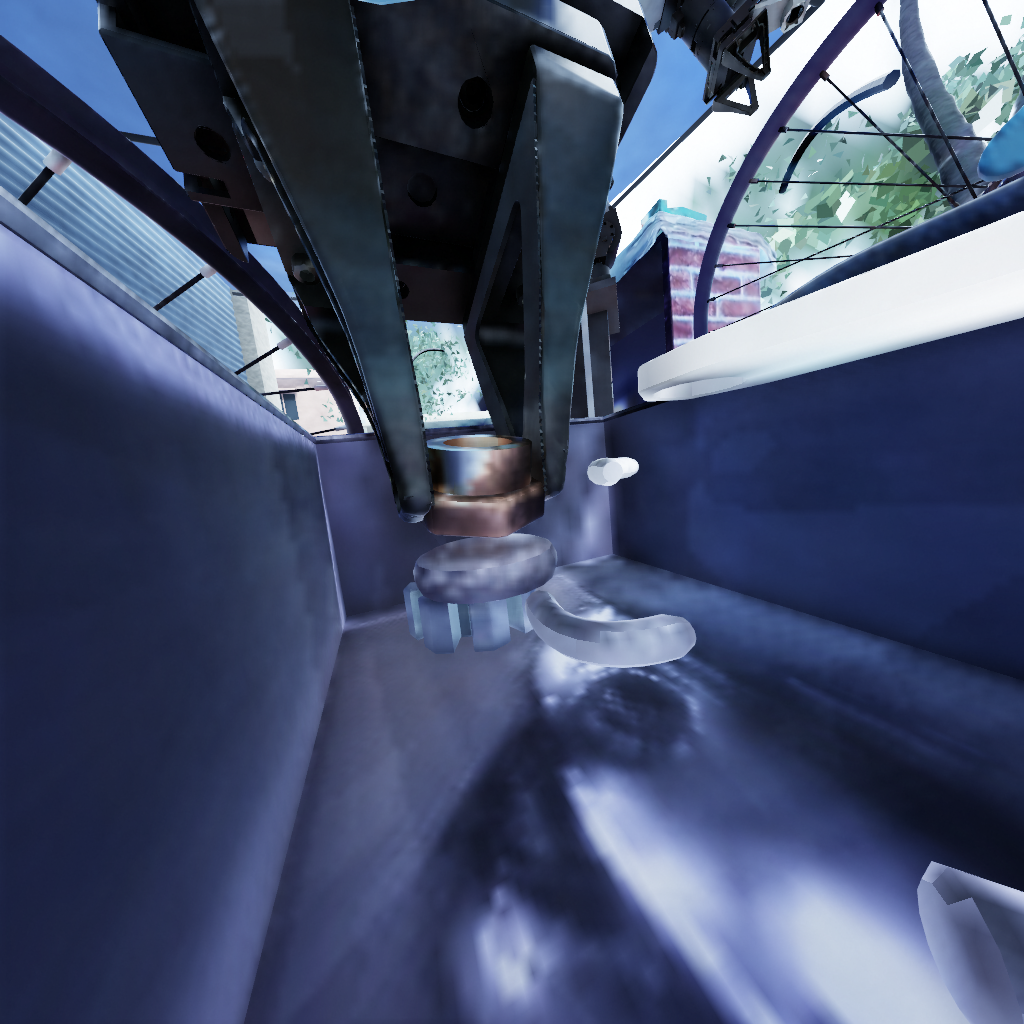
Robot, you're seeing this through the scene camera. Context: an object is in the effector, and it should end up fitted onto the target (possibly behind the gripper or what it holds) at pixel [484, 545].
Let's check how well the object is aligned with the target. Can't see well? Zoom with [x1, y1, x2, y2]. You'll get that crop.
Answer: [330, 360, 620, 650]
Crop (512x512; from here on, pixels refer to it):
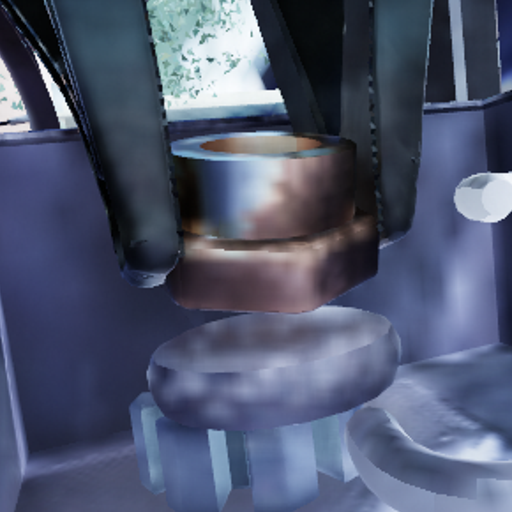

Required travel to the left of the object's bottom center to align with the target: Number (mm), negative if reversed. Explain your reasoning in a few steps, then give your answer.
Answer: Bottom at (266, 273), target at (273, 327)
Gap along the axis ≈ 7.1 mm
Pushed straight on, it lands at (273, 328)
Its miss has a component of 0.3 px to the left
Scale that way ≈ 7.88 px/mm
Offset = 0.3 / 7.88 = 0.0 mm
=> 0.0

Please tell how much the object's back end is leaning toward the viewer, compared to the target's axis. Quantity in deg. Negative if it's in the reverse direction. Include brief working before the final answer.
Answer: If it were straight, the object would be seen about 83° from end-on
It's seen about 69° from end-on
Its back end leans 83 - 69 = 14° toward the viewer, so its bottom points away from the viewer
=> 14

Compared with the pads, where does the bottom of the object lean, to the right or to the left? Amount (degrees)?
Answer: 0°

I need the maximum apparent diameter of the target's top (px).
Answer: 239

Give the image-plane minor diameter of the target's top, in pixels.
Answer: 53

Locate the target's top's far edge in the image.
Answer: (270, 306)

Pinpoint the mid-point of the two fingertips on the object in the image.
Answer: (273, 259)

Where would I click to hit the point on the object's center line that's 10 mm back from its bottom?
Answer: (263, 195)

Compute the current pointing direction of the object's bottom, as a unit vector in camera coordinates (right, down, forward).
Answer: [0.00, 0.93, 0.36]

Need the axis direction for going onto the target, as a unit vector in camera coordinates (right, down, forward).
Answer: [0.11, 0.99, 0.12]

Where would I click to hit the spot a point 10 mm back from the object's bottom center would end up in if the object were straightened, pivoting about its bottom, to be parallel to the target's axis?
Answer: (257, 193)

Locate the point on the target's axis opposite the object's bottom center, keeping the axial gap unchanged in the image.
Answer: (266, 272)
